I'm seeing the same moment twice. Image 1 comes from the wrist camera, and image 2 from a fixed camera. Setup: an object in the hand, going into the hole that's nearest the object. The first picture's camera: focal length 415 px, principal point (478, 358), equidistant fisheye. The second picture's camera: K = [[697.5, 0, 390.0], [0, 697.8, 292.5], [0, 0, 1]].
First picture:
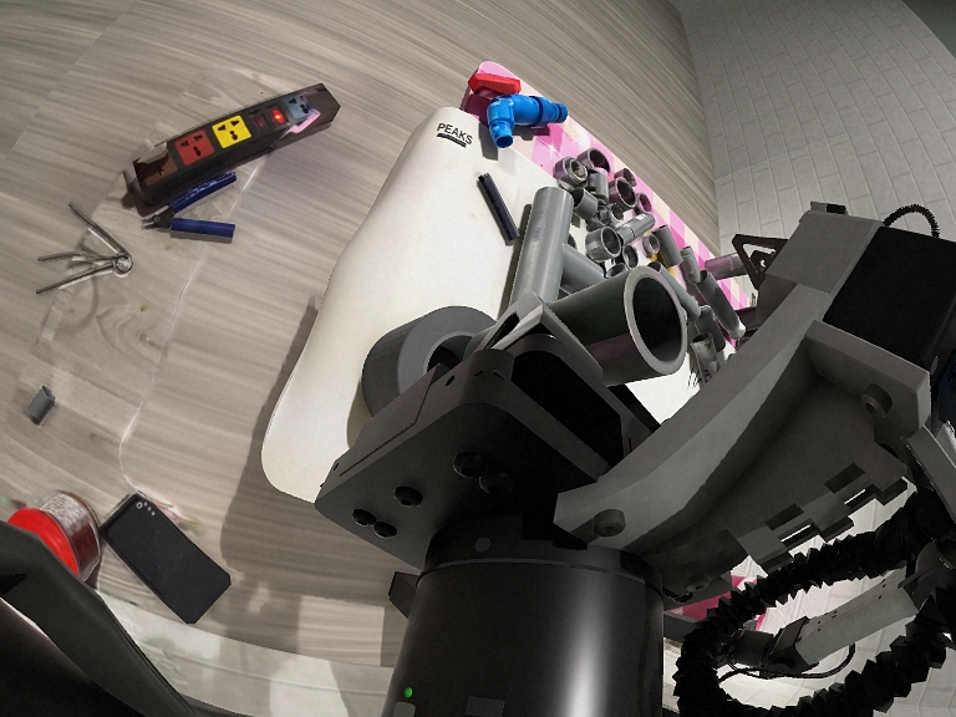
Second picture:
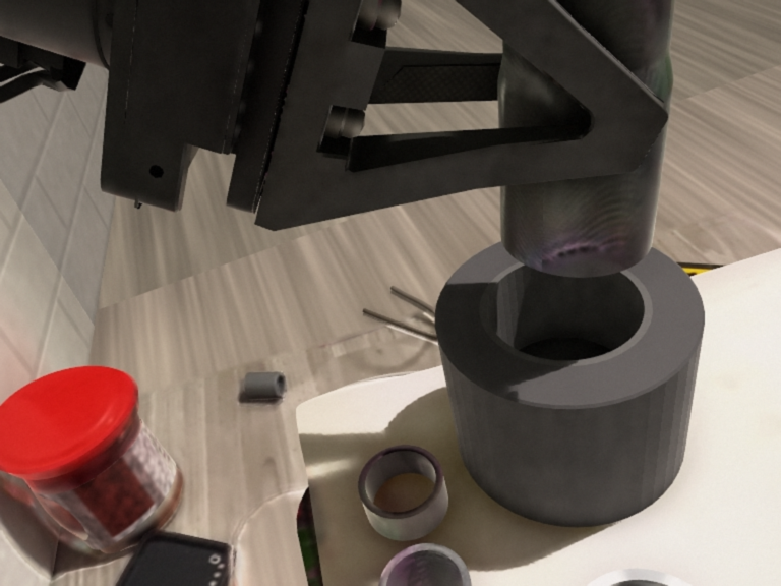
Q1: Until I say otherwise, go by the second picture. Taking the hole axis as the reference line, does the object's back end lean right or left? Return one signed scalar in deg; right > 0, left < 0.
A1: 3
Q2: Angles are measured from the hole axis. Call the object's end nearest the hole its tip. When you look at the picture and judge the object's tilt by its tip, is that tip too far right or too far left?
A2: The tip is too far left.
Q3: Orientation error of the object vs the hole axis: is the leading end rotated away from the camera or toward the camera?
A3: toward
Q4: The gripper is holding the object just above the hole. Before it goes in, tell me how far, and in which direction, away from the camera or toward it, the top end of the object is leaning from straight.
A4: 4 degrees, away from the camera
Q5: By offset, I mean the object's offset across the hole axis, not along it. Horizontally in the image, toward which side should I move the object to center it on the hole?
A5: The left.
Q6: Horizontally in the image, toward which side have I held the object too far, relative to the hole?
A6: The right.
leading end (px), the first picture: (498, 368)
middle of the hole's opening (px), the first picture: (465, 377)
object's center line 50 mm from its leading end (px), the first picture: (574, 345)
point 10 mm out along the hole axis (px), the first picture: (475, 375)
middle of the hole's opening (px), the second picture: (563, 305)
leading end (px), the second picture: (574, 234)
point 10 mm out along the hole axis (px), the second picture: (562, 279)
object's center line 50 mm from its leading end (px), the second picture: (584, 45)
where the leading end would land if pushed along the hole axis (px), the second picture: (575, 305)
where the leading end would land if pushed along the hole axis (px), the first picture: (469, 372)
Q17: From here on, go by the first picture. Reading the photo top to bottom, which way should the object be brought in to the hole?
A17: Toward the bottom
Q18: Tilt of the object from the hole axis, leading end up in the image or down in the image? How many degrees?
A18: down, 5°
